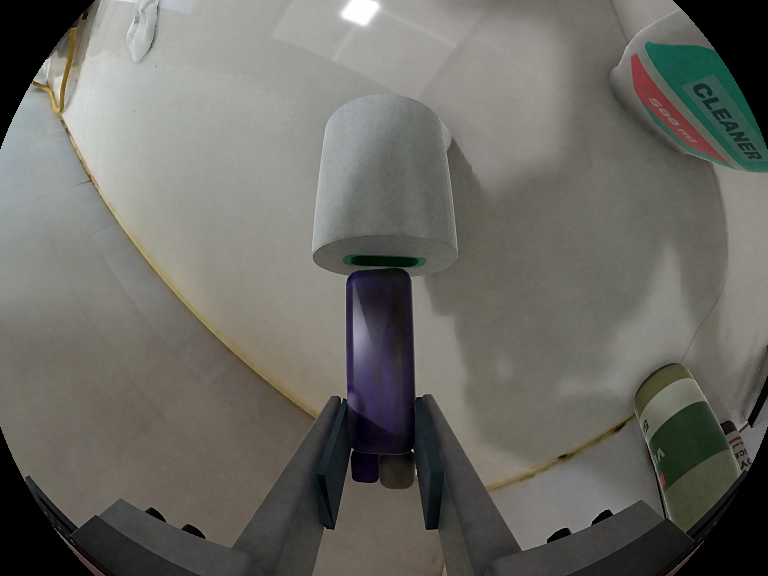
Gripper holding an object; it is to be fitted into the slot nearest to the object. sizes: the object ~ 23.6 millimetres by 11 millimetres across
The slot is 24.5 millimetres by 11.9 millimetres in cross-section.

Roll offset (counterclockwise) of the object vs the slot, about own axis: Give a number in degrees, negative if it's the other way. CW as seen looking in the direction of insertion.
+18
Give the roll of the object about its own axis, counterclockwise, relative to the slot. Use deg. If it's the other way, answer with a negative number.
+18
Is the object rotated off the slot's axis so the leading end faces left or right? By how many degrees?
1° left
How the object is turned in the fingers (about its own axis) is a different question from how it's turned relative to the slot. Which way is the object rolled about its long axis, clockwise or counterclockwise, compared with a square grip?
counterclockwise
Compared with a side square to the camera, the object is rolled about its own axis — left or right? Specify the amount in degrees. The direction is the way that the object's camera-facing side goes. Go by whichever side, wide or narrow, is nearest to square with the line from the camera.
11° left
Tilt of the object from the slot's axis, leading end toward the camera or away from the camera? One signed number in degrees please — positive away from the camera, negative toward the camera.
+1
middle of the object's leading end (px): [378, 270]
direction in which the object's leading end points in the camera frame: [-0.02, -0.98, 0.21]
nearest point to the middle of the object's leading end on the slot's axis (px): [384, 267]
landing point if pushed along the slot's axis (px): [378, 264]
